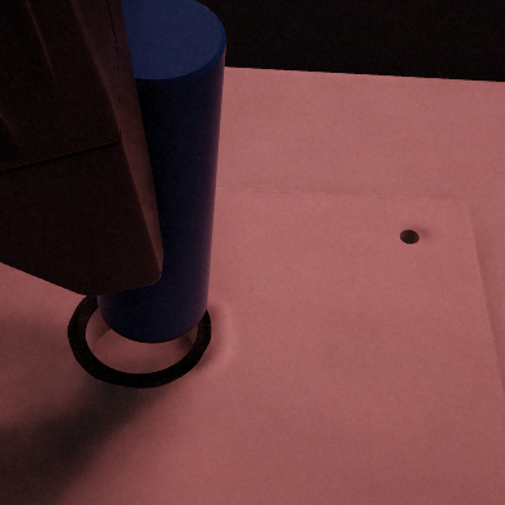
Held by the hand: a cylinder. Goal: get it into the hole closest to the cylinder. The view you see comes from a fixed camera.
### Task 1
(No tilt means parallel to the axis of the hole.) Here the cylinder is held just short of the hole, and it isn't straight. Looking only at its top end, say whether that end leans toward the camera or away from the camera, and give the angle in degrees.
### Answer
Toward the camera, 6°

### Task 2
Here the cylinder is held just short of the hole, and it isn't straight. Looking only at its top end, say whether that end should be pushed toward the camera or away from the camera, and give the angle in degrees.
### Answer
Away from the camera, 6°

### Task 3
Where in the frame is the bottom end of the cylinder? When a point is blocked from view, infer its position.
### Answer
(153, 298)

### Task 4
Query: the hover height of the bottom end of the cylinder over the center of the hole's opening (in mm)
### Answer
11.2

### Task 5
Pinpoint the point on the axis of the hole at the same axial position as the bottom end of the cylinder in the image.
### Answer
(139, 279)

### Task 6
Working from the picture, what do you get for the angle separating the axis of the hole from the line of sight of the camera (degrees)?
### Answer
39

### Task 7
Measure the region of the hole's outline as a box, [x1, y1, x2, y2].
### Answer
[85, 286, 197, 374]

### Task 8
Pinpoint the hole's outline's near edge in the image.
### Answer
(143, 374)

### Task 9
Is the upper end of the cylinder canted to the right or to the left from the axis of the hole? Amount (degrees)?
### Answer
1 degree right

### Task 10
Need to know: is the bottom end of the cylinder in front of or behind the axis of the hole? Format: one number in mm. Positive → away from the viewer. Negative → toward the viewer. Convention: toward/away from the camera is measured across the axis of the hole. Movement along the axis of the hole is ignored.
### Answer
-3.8

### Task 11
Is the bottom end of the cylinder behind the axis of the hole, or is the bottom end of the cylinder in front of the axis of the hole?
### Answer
in front

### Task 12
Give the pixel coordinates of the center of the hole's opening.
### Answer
(141, 328)

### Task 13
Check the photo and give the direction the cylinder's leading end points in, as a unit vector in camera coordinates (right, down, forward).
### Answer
[-0.09, 0.66, 0.75]

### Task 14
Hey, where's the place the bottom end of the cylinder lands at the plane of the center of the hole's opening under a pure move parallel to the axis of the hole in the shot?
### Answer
(154, 347)

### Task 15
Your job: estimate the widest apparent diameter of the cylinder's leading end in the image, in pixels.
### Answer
110

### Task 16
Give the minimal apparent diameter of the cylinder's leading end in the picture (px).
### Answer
90
